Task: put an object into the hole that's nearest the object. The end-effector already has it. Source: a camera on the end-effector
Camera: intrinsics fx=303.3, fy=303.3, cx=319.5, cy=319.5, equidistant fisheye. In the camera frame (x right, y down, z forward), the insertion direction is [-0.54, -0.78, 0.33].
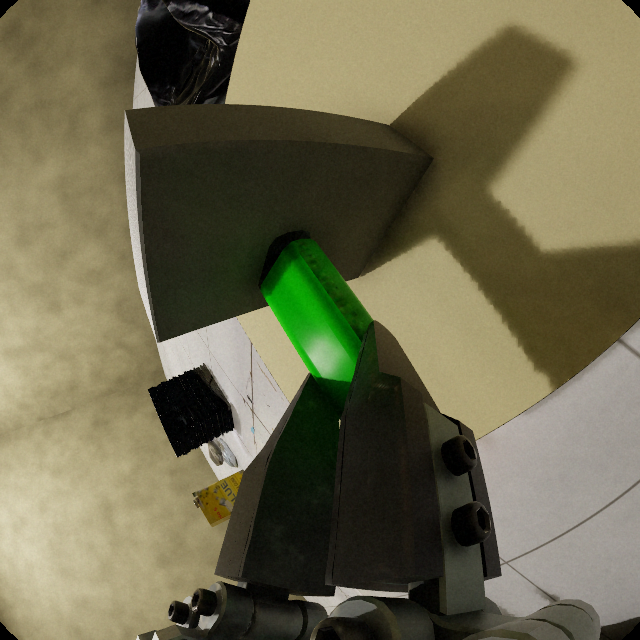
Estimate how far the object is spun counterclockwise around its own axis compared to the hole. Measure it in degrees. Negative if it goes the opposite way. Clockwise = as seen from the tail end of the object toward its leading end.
-13
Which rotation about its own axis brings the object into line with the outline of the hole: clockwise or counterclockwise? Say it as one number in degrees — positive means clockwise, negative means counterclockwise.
-13
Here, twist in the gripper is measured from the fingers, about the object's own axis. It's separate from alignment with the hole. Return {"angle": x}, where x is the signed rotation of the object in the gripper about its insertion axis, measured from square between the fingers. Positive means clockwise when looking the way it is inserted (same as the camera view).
{"angle": -11}
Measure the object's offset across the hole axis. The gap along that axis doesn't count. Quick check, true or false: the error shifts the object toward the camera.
True
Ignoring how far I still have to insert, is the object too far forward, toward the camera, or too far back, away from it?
It's too far forward.
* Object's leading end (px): [286, 266]
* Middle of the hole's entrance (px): [283, 262]
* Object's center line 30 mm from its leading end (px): [343, 349]
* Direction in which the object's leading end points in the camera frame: [-0.54, -0.80, 0.28]
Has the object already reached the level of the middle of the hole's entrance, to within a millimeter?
No
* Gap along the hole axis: 3.3 mm
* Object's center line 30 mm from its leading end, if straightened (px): [343, 347]
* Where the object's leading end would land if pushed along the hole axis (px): [281, 259]
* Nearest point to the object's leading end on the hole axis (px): [288, 269]
